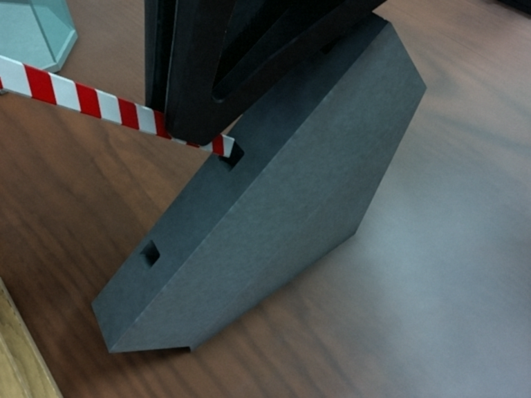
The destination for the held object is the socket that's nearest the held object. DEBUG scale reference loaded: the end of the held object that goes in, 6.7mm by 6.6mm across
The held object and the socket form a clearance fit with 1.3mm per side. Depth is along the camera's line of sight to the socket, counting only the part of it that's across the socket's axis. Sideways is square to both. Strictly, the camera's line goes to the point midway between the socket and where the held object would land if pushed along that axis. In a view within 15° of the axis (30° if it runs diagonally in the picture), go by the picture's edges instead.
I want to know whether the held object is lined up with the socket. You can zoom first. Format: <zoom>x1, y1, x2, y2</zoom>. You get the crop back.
<zoom>190, 100, 290, 200</zoom>
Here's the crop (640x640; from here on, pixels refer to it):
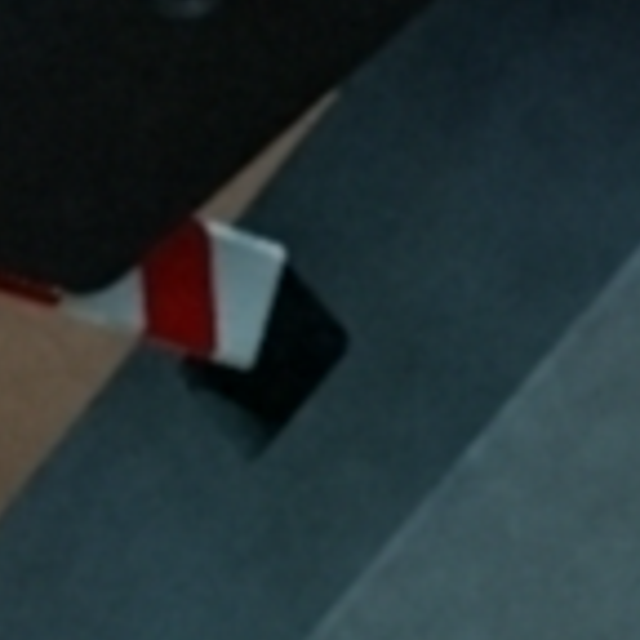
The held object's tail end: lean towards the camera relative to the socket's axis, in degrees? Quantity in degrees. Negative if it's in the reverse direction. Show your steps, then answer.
Leading end at (232, 299)
10 mm back along its center line: (95, 254)
If it were straight, that would be at (105, 234)
The difference has a component of 1.0 px away from the camera
At about 13.49 px/mm, that's 1.0 / 13.49 = 0.1 mm
Its tail end leans asin(0.1 / 10) = 1° that way, so its leading end points towards the camera
Answer: -1
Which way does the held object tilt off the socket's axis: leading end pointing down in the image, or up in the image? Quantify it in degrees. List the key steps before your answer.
Leading end at (232, 299)
10 mm back along its center line: (95, 254)
If it were straight, that would be at (105, 234)
The difference has a component of 22.9 px down in the image
At about 19.9 px/mm, that's 22.9 / 19.9 = 1.2 mm
Its tail end leans asin(1.2 / 10) = 7° that way, so its leading end points up in the image
Answer: Up, 7°
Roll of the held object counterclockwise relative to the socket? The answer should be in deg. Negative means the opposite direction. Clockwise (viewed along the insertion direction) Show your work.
Across its leading end, its midline runs from (214, 358) to (249, 239)
Matched to the socket, that would run from (198, 347) to (265, 249)
So it's rolled about 25° counterclockwise
Answer: 25
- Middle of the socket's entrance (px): (261, 356)
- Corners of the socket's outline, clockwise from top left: (272, 245), (355, 341), (250, 469), (172, 370)
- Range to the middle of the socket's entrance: 14.8 cm
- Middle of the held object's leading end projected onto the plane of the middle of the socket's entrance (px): (302, 335)
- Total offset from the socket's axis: 2.9 mm
